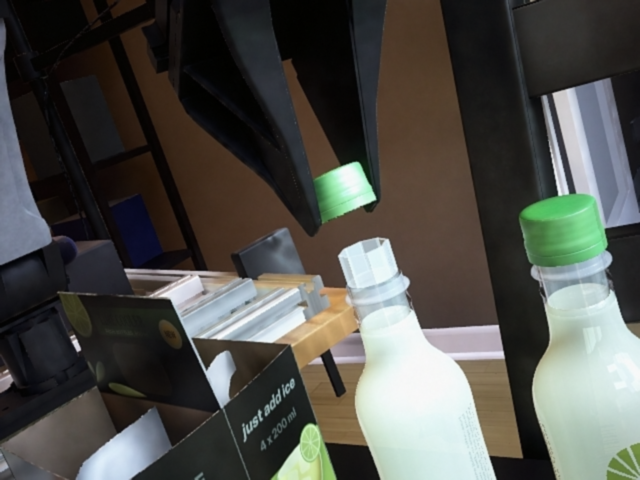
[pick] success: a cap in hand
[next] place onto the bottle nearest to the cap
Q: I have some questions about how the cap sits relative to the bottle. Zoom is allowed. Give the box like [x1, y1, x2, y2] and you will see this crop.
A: [260, 140, 410, 290]
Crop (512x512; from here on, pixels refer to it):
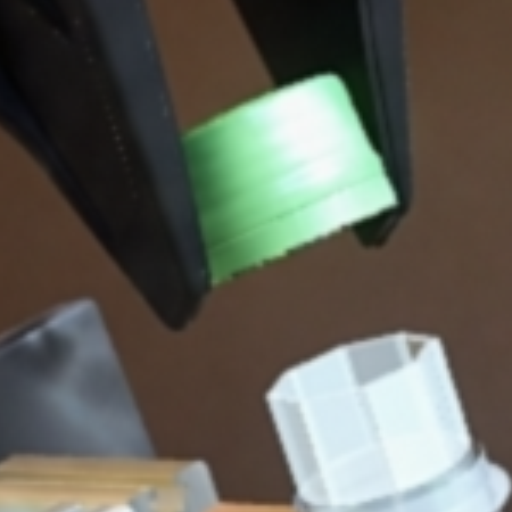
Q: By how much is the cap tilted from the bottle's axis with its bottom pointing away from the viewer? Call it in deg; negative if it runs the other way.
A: -12.5
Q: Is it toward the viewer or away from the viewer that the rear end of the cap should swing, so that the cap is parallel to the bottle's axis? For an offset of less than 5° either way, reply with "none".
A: Toward
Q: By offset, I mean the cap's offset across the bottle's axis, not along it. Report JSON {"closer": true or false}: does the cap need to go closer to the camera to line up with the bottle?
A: {"closer": true}
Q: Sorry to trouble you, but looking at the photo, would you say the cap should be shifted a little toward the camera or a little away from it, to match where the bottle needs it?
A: toward
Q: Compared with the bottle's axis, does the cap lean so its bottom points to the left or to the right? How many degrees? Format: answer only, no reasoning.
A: Right, 5.6°
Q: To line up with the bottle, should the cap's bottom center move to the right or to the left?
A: Right
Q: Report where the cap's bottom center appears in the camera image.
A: [295, 248]
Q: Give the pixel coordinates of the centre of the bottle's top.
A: [352, 367]
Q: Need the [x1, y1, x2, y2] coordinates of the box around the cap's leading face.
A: [192, 204, 397, 293]
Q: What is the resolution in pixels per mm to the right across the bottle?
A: 8.8
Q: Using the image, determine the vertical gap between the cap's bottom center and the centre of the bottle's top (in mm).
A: 14 mm
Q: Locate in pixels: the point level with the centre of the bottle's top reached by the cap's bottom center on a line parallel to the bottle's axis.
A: [332, 363]
